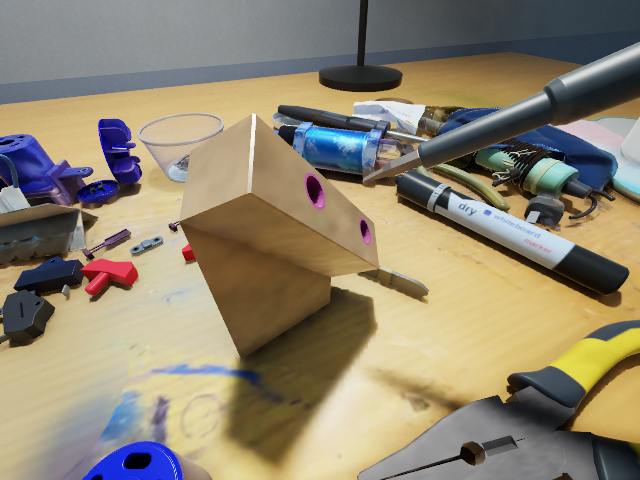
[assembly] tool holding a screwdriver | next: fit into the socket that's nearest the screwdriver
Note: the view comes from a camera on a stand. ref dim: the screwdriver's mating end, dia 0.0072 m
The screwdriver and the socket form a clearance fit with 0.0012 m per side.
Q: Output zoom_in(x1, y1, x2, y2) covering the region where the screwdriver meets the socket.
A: zoom_in(300, 50, 540, 290)
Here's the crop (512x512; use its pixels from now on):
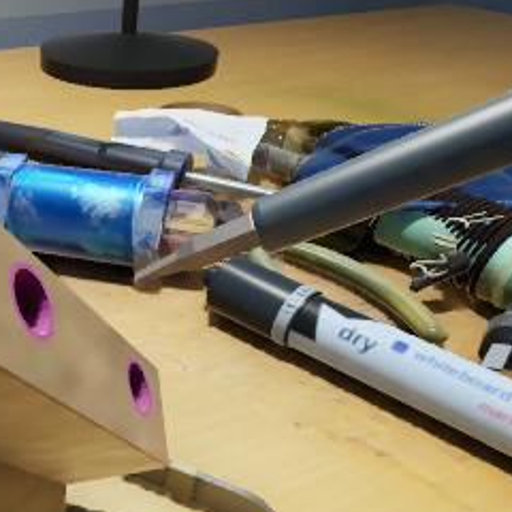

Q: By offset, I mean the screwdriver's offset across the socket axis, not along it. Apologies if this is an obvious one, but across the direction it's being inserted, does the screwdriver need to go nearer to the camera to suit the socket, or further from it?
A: nearer

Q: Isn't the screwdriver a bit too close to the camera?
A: No

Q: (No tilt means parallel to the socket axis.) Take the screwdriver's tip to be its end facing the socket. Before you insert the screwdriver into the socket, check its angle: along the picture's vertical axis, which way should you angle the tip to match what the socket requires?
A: Up

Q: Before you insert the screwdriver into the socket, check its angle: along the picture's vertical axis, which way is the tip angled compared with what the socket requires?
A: Down
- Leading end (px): (134,278)
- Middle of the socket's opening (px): (33,301)
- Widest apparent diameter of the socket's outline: 70 px
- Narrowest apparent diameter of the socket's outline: 31 px
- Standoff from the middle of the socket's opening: 11.7 mm
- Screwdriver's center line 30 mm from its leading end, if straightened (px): (368,197)
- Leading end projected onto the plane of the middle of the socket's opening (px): (63,303)
